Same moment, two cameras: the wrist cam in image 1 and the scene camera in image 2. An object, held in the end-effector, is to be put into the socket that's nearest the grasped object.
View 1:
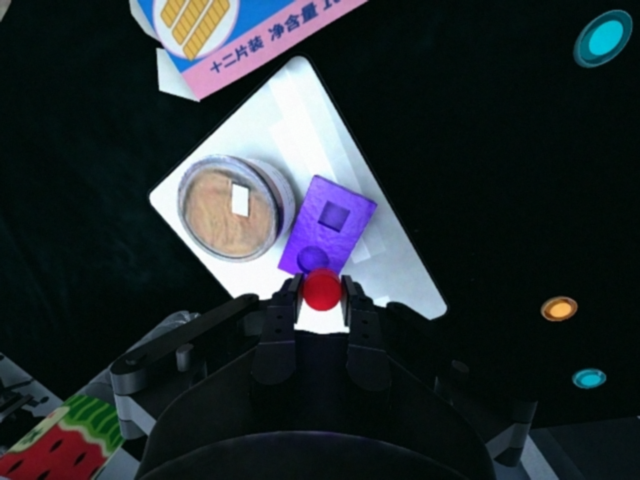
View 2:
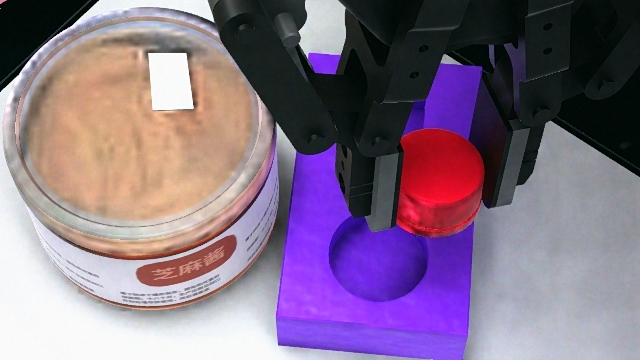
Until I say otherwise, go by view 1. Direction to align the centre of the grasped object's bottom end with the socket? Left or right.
left
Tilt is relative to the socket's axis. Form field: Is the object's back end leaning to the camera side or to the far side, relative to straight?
The back end leans 11° to the camera side.
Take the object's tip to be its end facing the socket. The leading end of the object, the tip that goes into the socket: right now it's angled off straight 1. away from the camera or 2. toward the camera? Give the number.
1
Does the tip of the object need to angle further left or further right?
Further right
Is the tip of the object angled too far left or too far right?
Too far left
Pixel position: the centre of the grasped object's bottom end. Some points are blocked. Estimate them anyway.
(322, 285)
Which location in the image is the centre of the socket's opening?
(312, 261)
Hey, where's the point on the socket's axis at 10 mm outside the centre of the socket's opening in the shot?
(310, 265)
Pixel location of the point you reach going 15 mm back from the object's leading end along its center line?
(322, 294)
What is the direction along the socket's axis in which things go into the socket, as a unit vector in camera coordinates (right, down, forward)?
[0.13, -0.34, 0.93]
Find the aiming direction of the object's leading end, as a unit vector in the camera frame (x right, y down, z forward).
[0.03, -0.18, 0.98]
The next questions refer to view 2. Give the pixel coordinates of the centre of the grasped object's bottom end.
(431, 196)
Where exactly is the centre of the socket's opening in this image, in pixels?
(378, 254)
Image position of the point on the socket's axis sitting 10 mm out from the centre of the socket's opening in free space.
(379, 240)
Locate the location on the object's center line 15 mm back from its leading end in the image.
(435, 164)
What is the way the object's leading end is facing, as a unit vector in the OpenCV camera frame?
[-0.03, 0.63, 0.77]
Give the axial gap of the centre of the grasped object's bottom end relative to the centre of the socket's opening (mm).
37.1 mm
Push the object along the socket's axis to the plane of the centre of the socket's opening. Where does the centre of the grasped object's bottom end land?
(423, 250)
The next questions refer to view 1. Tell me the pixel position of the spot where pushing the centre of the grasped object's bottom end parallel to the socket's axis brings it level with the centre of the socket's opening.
(326, 264)
